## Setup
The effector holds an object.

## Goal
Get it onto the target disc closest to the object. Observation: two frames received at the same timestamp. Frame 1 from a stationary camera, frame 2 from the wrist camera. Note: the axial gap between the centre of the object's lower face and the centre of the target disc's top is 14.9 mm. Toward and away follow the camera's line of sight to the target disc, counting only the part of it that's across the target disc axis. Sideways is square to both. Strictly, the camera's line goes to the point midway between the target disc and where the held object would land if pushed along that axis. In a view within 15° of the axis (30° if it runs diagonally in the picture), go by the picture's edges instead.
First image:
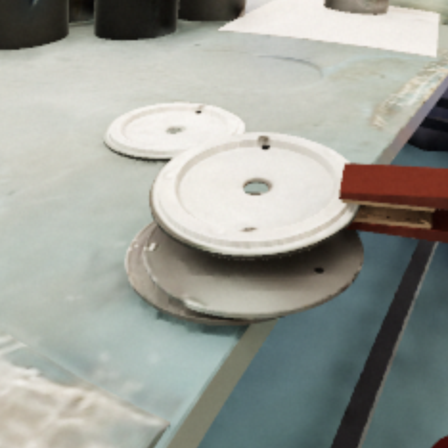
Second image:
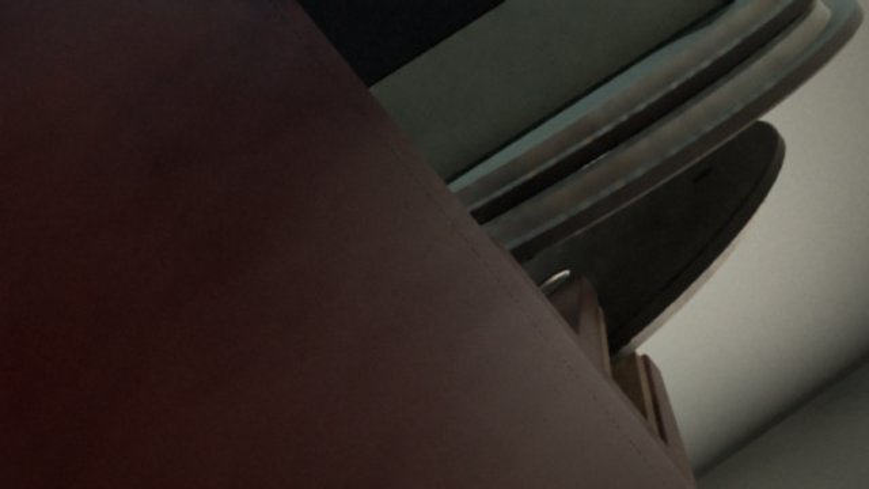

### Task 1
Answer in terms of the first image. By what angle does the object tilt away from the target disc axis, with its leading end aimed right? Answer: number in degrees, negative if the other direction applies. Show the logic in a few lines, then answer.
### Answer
Leading end at [256, 190]
10 mm back along its center line: [255, 170]
If it were straight, that would be at [256, 169]
The difference has a component of 0.8 px left
At about 2.31 px/mm, that's 0.8 / 2.31 = 0.3 mm
Its back end leans asin(0.3 / 10) = 2° that way, so its leading end points right
=> 2

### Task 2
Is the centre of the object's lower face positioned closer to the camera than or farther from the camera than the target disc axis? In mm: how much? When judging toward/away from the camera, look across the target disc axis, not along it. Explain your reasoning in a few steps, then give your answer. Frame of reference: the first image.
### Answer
The first image: leading end at [256, 190], target disc at [253, 242]
The second image: leading end at [543, 288], target disc at [593, 165]
Let g be the gap along the axis, d the offset away from the first image's camera, and s the offset to the right in the first image
s ≈ 0.8 mm
In the first image it looks 22.5 mm out along the axis: 0.85 g + 0.52 d = 22.5
In the second image it looks -18.5 mm across the axis (right is positive): -0.97 d - 0.25 s = -18.5
Solving: g = 14.9 mm, d = 18.9 mm
=> 18.9 mm farther

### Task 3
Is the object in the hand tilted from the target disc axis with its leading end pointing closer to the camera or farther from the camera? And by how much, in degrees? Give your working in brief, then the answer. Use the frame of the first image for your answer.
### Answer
If it were straight, the object would be seen about 63° from end-on
It's seen about 57° from end-on
Its back end leans 63 - 57 = 6° closer to the camera, so its leading end points farther from the camera
=> 6° farther
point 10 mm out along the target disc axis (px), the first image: [253, 221]
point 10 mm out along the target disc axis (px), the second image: [623, 215]
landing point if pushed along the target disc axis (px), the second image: [499, 217]
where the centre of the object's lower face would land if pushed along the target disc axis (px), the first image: [255, 220]

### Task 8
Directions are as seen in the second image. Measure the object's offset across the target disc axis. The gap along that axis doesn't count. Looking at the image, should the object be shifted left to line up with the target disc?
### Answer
No

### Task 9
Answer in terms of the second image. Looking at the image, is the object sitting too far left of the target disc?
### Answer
Yes

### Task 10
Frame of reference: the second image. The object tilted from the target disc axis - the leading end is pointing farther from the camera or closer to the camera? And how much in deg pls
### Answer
0°
